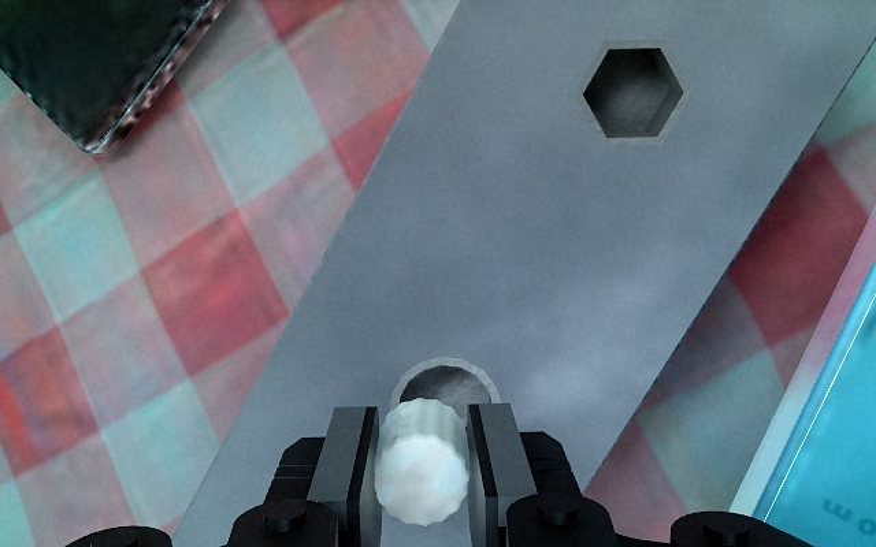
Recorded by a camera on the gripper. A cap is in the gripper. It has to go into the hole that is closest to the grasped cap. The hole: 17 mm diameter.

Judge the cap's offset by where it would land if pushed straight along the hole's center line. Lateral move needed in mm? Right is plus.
4 mm
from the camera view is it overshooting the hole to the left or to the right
to the left
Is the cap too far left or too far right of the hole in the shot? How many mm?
Left, 4 mm
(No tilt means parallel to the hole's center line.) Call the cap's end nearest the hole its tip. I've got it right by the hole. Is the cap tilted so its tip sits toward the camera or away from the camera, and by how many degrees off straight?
Tip away from the camera, 4°
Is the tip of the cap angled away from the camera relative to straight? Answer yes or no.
yes
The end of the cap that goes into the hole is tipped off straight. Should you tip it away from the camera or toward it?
toward
